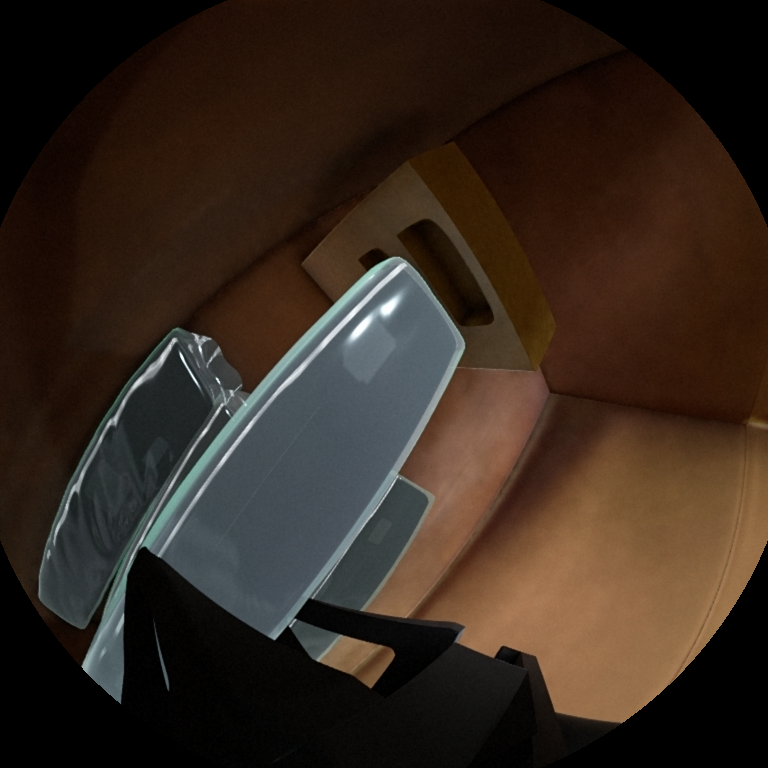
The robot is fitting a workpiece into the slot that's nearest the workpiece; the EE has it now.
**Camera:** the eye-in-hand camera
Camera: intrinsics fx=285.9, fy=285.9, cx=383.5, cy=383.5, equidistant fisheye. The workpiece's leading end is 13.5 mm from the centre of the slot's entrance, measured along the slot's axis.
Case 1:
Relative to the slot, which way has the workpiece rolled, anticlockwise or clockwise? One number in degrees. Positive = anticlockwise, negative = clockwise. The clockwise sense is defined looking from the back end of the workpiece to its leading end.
0
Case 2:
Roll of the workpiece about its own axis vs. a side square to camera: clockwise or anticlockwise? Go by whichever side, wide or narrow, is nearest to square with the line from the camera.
Clockwise
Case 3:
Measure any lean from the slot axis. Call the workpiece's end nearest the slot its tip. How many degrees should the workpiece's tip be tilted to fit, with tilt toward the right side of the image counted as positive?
3°
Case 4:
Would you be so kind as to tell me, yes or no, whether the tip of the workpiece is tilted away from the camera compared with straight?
Yes
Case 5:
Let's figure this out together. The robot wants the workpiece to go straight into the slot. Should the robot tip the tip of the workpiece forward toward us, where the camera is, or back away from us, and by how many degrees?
Forward toward us, 3 degrees.
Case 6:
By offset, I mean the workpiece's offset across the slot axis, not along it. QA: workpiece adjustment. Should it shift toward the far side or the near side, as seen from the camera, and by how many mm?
Near side, 11.0 mm
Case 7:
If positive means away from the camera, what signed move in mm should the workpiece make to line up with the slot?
-11.0 mm
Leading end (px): [423, 308]
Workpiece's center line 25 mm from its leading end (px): [390, 349]
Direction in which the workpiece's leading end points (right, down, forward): [0.56, -0.75, 0.35]
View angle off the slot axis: 47°
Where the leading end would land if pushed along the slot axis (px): [439, 290]
